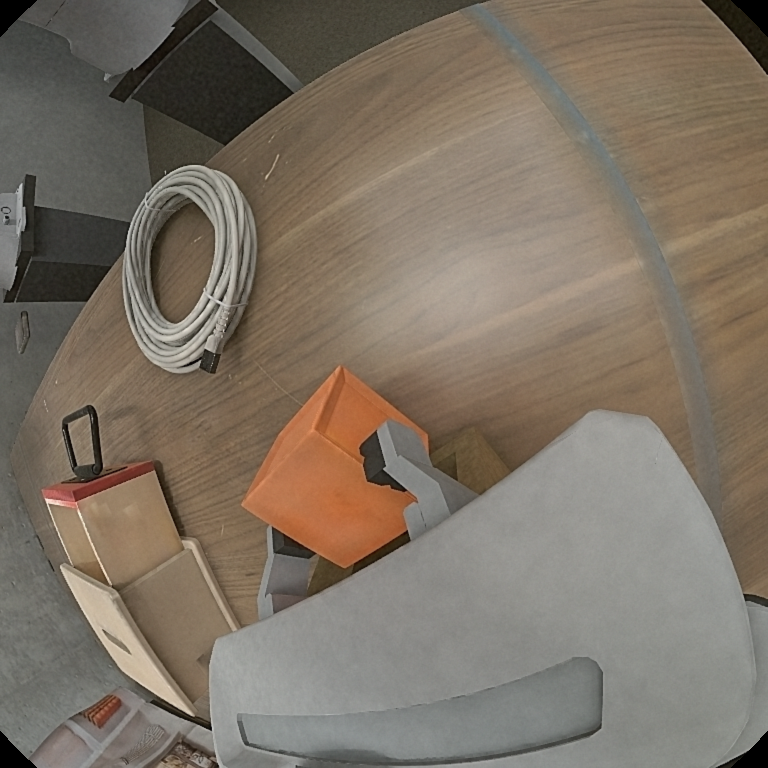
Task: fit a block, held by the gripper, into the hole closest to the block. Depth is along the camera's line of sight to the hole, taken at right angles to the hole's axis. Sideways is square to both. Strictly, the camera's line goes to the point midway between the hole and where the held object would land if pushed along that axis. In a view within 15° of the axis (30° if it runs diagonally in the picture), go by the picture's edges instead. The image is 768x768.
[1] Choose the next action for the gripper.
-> Tilt the block's rear end 9° to the right, pivoting on its leading end. Shift the block 2 mm nearer to the camera. Then slide it straight in.
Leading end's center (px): (388, 501)
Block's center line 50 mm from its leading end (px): (298, 437)
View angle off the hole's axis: 61°
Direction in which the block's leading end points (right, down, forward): [0.75, 0.62, 0.24]
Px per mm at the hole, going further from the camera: 1.0
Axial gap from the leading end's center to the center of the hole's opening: 11 mm
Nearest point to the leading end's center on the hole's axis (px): (390, 502)
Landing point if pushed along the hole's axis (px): (403, 515)
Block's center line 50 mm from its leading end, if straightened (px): (310, 423)
